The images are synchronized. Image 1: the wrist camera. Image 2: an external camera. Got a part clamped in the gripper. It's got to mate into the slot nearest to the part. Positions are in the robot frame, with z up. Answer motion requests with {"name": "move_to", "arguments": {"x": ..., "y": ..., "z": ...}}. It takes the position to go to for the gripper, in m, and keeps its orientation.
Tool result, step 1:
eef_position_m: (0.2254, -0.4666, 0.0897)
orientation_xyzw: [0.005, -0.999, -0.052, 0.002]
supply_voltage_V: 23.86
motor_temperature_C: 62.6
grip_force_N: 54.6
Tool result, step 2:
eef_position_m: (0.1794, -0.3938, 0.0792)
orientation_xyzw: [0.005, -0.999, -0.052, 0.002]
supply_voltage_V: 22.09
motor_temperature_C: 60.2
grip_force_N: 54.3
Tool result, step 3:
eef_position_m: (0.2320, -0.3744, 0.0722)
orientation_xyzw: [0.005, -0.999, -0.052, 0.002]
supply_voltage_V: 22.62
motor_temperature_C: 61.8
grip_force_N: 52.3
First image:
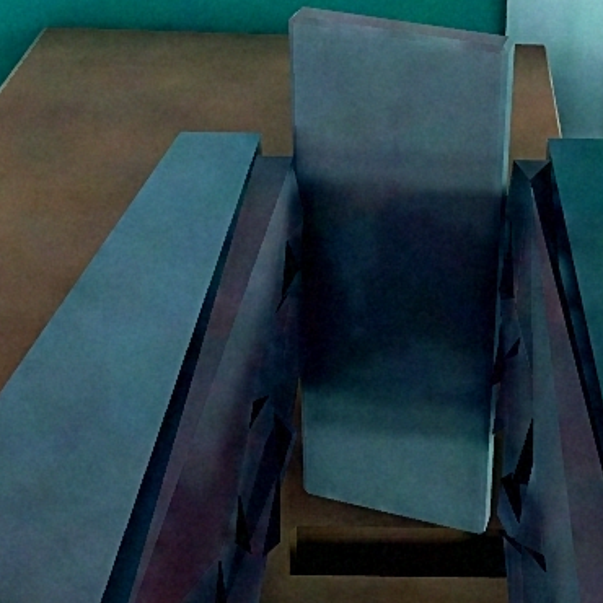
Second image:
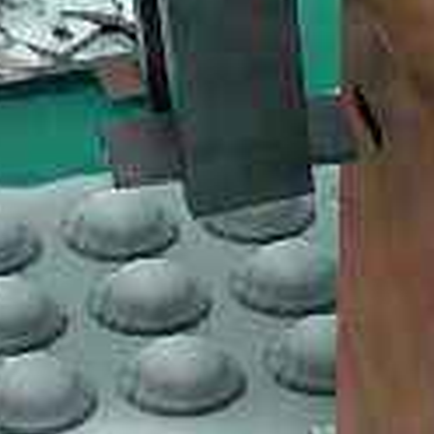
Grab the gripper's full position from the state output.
(0.2320, -0.3744, 0.0722)
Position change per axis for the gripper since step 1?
(0.0066, 0.0922, -0.0175)
